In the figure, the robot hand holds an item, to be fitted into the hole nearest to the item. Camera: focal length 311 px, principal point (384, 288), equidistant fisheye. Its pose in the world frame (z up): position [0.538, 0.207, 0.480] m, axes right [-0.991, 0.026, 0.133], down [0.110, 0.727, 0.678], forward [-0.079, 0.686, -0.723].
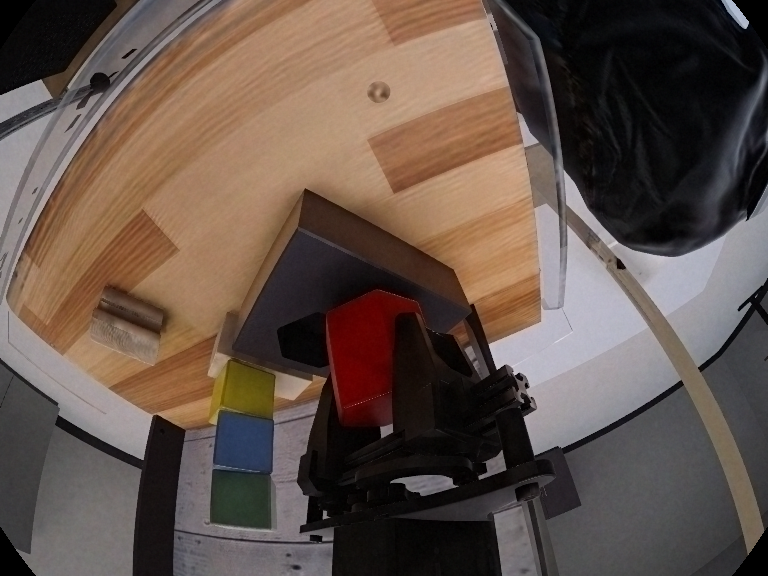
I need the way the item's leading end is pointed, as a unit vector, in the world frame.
[0.11, -0.11, -0.99]

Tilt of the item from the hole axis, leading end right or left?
Left

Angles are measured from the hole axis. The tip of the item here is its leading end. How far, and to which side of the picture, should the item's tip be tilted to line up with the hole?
7° to the right

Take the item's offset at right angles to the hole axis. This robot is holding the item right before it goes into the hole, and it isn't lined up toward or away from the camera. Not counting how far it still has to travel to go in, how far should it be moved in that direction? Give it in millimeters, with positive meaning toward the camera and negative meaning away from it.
-21.9 mm

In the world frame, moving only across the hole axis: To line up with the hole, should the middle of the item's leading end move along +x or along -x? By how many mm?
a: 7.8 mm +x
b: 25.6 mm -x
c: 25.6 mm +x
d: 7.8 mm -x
c

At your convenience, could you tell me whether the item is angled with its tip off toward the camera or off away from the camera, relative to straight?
Toward

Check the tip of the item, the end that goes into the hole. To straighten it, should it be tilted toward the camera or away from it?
Away from it

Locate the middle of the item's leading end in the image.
(370, 322)

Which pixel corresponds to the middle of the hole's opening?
(319, 343)

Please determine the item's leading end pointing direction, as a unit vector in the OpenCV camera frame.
[-0.24, -0.74, 0.63]

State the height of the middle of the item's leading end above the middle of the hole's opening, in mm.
6.9 mm

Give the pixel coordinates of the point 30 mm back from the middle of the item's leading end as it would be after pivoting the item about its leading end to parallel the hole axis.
(379, 383)

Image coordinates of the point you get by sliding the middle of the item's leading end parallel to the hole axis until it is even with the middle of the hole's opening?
(368, 310)
